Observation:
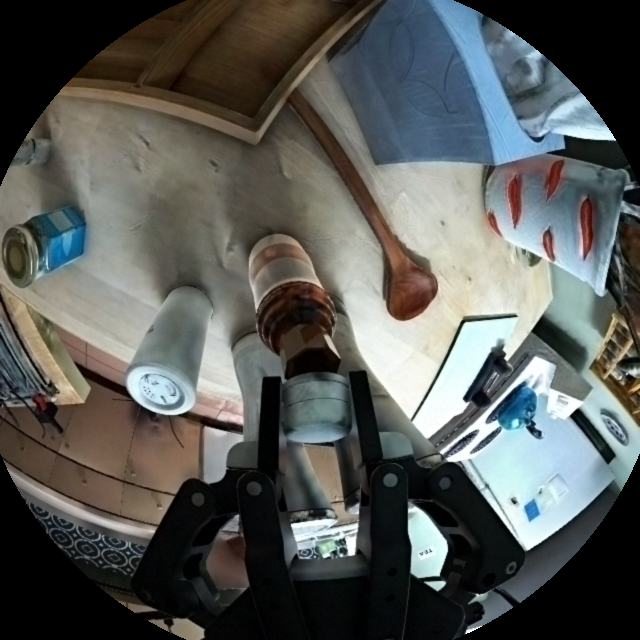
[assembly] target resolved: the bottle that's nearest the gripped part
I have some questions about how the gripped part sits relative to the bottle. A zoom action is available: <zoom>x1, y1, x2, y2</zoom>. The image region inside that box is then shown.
<zoom>230, 330, 370, 470</zoom>
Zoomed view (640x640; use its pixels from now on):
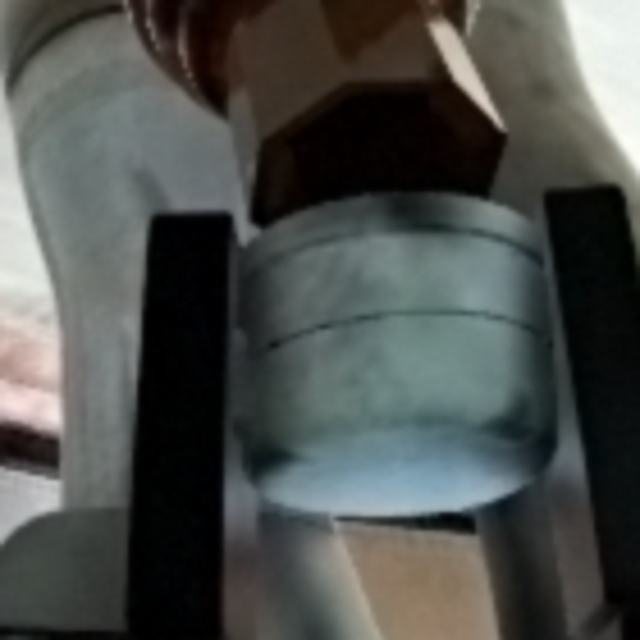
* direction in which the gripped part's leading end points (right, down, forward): [-0.06, -0.72, 0.69]
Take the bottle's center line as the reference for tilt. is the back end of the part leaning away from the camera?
yes
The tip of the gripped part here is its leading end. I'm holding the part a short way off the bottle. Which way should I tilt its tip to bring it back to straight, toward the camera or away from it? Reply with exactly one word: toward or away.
away
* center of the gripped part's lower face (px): (390, 271)
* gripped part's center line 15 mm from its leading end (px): (400, 422)
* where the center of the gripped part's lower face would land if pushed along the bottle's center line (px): (380, 241)
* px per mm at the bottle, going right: 11.1
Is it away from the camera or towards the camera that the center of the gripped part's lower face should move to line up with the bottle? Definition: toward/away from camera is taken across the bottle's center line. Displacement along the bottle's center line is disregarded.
towards
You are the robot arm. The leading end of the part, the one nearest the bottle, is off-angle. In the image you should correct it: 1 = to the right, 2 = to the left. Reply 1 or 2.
2
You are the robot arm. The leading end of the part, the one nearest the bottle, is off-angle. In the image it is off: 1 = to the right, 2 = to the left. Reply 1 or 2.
1
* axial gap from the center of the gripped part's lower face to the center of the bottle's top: 3.9 mm
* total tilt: 17°
